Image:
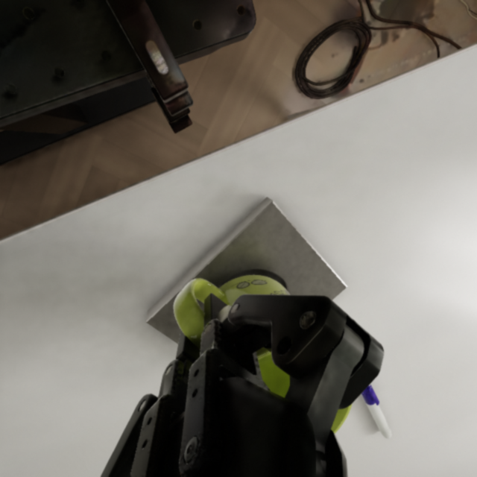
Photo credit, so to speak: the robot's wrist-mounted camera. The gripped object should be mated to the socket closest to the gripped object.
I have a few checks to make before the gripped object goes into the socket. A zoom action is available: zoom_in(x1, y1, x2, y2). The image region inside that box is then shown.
zoom_in(110, 180, 380, 450)
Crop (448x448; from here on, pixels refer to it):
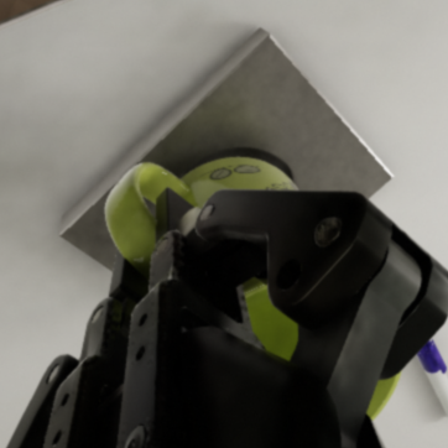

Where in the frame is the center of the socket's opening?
(233, 212)

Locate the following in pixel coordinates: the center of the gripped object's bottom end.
(230, 227)

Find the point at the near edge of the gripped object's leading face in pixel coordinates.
(203, 163)

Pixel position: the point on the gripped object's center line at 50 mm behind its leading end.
(256, 290)

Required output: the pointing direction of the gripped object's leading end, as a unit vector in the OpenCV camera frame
[-0.18, -0.28, 0.94]

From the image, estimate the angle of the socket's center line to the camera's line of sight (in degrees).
37 deg

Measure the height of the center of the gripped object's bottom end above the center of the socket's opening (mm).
22.5 mm

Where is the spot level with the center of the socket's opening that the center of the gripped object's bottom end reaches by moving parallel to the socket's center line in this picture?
(221, 204)

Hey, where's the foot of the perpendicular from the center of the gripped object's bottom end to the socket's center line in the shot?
(243, 235)

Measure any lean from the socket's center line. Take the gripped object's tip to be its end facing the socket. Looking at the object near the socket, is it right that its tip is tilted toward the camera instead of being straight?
No

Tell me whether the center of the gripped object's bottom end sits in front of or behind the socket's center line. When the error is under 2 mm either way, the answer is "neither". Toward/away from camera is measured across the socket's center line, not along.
In front
